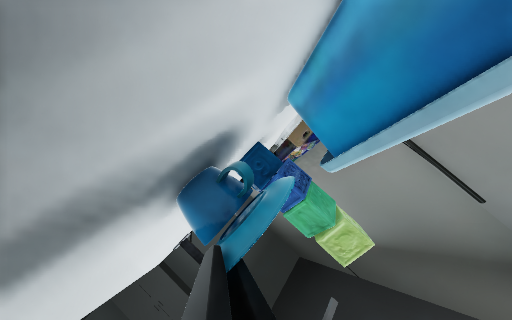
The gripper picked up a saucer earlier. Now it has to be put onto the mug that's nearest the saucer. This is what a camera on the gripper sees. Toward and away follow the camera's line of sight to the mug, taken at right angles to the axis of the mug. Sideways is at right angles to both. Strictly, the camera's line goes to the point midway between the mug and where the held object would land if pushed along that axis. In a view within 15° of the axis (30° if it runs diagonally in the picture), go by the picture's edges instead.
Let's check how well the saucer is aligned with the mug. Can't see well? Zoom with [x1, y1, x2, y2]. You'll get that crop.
[160, 150, 290, 280]
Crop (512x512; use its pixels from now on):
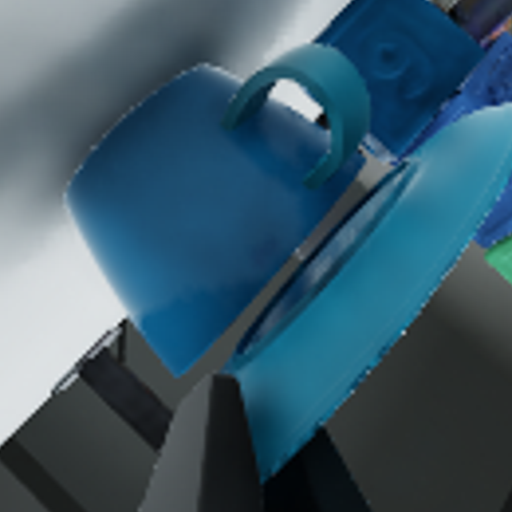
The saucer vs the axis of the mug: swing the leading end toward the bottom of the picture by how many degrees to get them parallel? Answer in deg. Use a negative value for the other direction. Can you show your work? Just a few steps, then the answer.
Leading end at [324, 250]
10 mm back along its center line: [360, 285]
If it were straight, that would be at [361, 284]
The difference has a component of 1.2 px toward the bottom of the picture
At about 5.21 px/mm, that's 1.2 / 5.21 = 0.2 mm
Its back end leans asin(0.2 / 10) = 1° that way, so its leading end points toward the top of the picture
So: 1
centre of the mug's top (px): [278, 260]
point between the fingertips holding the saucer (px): [228, 392]
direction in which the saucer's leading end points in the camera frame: [-0.73, -0.68, 0.08]
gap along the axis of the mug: 5.2 mm
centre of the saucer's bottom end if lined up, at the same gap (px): [295, 277]
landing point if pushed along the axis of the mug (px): [306, 232]
